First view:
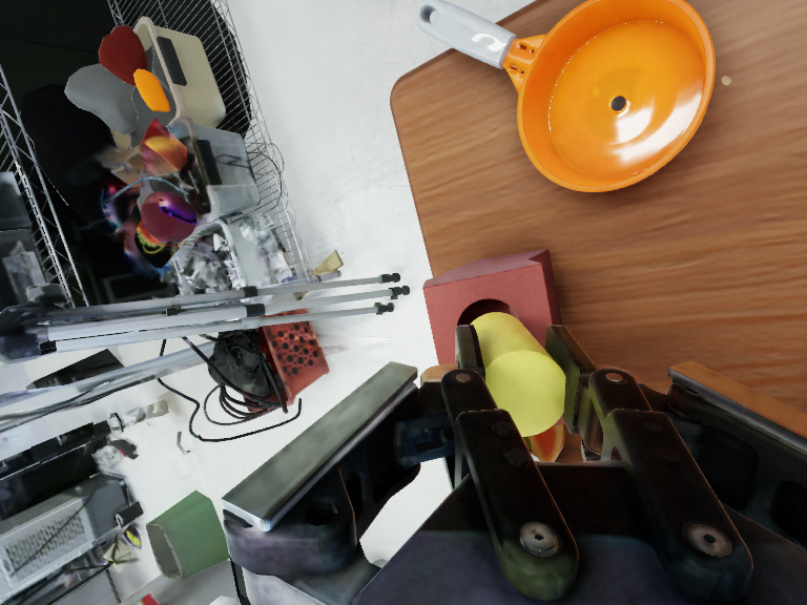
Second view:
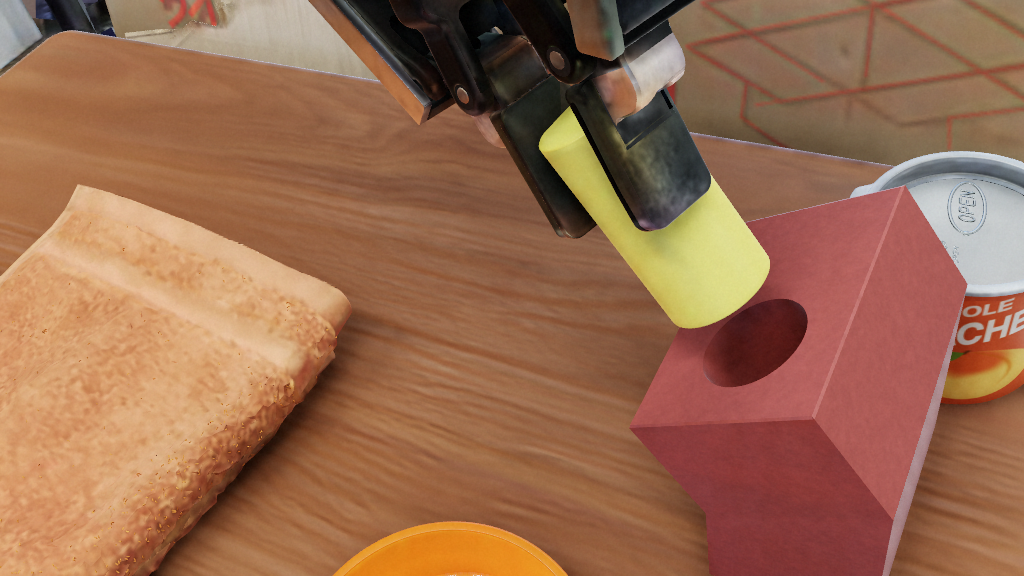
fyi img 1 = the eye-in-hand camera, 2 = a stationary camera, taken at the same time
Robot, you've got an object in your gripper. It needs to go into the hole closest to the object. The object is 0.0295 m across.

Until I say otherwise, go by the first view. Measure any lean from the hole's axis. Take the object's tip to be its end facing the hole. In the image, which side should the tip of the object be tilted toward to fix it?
Right

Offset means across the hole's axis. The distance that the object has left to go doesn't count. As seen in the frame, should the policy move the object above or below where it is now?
Above

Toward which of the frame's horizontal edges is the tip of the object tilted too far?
Toward the top edge

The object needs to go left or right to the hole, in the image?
Left

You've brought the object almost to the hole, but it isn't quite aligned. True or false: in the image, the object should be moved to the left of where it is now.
True

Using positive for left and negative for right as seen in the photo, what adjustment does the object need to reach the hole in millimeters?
+1.5 mm
